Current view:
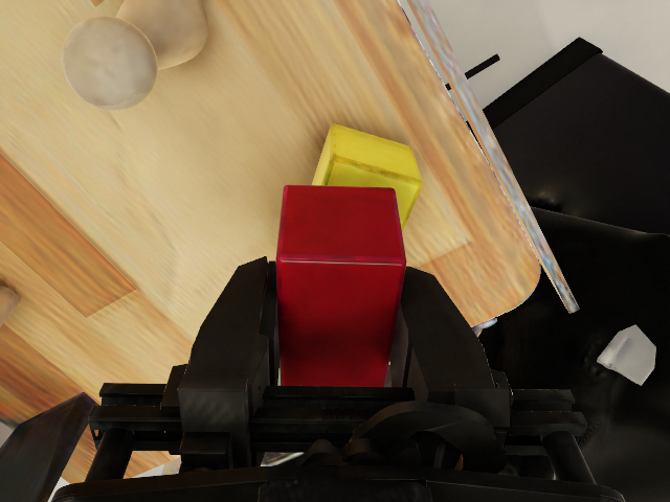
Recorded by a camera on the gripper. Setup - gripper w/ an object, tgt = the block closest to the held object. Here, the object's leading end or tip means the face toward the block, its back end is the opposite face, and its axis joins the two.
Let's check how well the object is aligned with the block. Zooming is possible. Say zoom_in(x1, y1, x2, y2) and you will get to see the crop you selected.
zoom_in(240, 80, 560, 400)
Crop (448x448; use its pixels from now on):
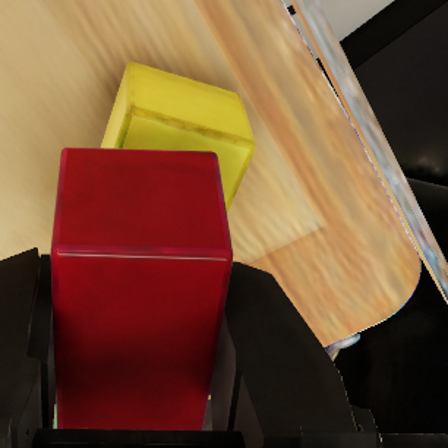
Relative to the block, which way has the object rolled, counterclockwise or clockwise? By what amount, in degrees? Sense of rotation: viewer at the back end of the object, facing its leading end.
Counterclockwise, 15°
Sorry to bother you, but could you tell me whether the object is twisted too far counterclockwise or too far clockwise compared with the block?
Counterclockwise
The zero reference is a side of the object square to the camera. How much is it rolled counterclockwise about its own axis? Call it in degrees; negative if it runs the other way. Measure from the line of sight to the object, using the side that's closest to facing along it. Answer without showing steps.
-3
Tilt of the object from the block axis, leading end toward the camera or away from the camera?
Toward
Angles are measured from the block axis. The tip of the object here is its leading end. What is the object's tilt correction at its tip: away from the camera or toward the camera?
The tip needs 9° away from the camera.
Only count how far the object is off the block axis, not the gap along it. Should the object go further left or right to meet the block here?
right
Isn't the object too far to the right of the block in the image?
No
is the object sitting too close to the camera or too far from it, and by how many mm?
too close to the camera, 2.8 mm
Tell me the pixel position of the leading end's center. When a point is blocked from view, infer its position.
(132, 263)
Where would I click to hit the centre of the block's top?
(149, 243)
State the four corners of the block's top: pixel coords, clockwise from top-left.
(127, 106), (259, 144), (168, 354), (54, 327)
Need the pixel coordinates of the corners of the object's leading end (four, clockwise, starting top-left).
(60, 143), (218, 148), (189, 356), (65, 354)
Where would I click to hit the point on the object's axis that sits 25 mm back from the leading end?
(134, 353)
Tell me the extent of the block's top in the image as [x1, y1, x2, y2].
[54, 106, 259, 354]
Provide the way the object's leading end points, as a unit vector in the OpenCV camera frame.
[-0.01, -0.66, 0.75]
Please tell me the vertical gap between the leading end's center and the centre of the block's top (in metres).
0.0122 m
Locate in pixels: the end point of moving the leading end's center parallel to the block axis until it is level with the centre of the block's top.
(132, 233)
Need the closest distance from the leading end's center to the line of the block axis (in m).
0.0048 m
